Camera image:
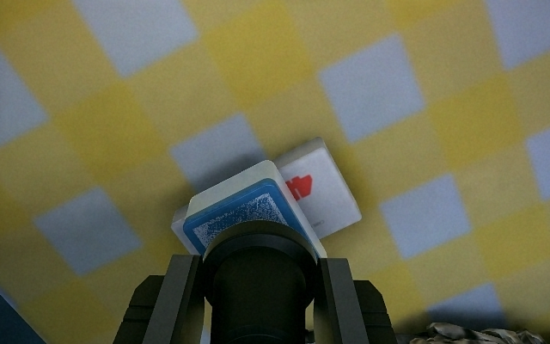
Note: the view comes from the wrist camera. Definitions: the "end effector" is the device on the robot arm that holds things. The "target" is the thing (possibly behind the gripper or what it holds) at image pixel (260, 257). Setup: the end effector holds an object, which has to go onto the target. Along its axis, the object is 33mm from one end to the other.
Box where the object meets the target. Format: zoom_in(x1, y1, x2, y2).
zoom_in(70, 14, 400, 344)
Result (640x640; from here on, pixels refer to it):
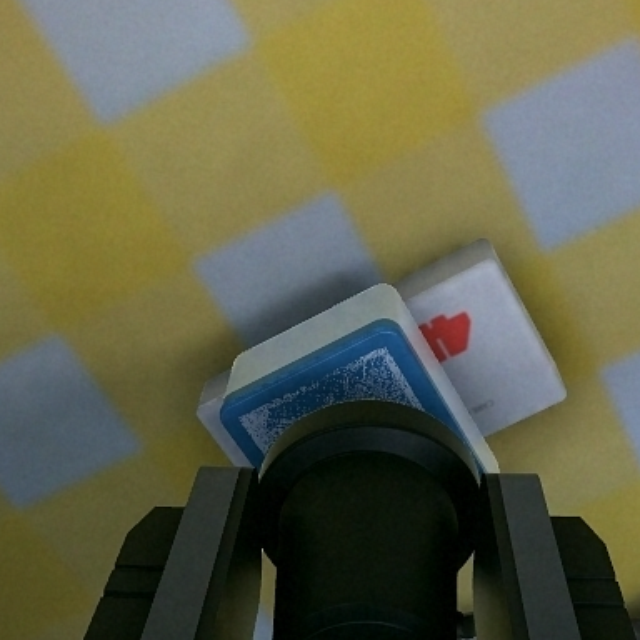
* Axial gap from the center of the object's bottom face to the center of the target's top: 13.3 mm
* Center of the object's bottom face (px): [369, 489]
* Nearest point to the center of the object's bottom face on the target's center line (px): [370, 526]
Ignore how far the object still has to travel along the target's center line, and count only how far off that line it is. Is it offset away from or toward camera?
Toward
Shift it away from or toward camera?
Away
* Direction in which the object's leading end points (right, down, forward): [-0.01, -0.45, 0.89]
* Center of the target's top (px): [370, 472]
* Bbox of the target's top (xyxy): [209, 319, 518, 603]
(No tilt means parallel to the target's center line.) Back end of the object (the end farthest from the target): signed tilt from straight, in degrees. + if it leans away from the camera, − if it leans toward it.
2°
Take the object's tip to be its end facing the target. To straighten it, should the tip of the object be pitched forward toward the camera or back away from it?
The tip should be pitched back away from the camera.
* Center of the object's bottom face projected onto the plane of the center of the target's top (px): [368, 437]
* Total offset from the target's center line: 6.5 mm
